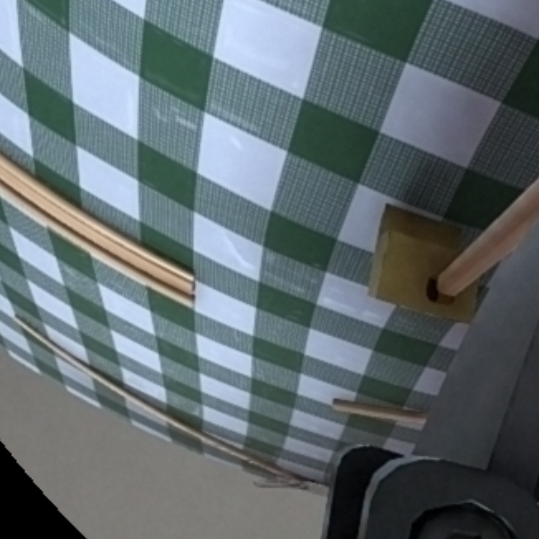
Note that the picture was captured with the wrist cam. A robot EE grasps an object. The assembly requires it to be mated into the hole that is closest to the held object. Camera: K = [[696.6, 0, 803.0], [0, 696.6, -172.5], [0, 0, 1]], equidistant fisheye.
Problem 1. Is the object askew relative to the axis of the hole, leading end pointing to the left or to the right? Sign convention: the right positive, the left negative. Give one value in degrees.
-1
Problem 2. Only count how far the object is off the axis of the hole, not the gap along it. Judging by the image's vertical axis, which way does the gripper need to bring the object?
Down
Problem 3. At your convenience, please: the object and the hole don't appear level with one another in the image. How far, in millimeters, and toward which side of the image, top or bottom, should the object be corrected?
Toward the bottom, 1 mm
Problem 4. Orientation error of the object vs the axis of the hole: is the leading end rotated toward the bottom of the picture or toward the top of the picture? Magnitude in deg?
down, 11 degrees
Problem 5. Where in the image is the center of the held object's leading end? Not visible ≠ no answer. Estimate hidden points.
(446, 285)
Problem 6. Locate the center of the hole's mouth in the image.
(441, 289)
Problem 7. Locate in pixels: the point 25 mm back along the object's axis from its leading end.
(466, 268)
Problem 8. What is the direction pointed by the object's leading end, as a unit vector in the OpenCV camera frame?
[-0.59, 0.68, 0.43]
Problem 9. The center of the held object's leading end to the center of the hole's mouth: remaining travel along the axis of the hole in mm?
Can't tell exactly from nearly end-on: probably 0 to 8 mm. A side view would settle it.
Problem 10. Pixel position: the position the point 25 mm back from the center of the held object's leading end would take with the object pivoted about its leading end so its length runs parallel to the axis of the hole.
(462, 285)
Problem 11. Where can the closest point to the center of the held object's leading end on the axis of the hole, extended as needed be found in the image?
(443, 289)
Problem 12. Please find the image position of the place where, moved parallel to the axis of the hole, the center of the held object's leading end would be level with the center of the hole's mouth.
(445, 285)
